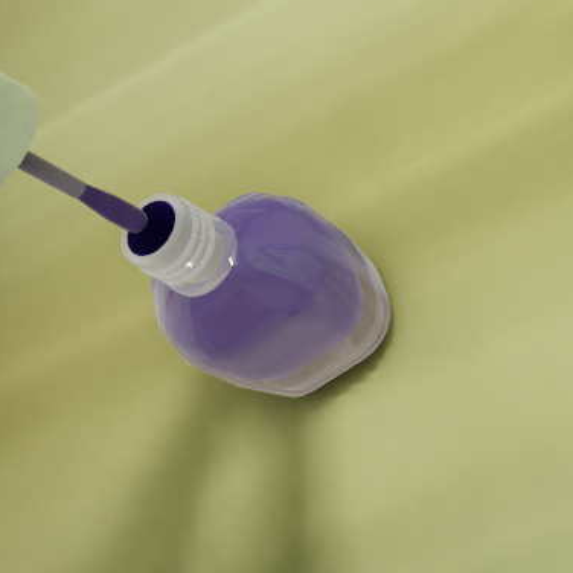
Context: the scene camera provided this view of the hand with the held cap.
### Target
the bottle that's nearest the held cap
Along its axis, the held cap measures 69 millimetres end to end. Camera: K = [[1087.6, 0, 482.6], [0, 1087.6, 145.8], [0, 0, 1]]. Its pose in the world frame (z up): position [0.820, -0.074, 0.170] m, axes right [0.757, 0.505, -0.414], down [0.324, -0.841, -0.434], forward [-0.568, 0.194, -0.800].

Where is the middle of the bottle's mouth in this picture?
(150, 227)
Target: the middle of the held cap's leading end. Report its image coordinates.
(140, 223)
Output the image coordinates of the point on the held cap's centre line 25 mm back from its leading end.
(8, 151)
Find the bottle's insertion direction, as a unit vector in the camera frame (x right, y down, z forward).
[0.41, 0.43, 0.80]
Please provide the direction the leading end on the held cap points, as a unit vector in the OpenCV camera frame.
[0.48, 0.45, 0.76]
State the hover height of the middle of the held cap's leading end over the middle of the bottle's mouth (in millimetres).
2 mm
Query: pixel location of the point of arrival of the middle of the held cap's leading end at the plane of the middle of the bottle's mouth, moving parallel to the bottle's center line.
(149, 228)
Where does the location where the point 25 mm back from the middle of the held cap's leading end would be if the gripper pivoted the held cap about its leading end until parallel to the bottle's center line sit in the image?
(17, 153)
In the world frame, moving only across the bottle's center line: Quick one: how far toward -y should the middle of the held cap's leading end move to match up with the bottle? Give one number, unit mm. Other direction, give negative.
0
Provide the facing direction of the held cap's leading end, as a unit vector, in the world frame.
[0.07, 0.01, -1.00]
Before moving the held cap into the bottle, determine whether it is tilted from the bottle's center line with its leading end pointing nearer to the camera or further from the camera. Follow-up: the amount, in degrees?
nearer, 4°
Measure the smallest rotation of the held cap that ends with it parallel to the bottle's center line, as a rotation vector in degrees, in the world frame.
[-1, 4, 0]
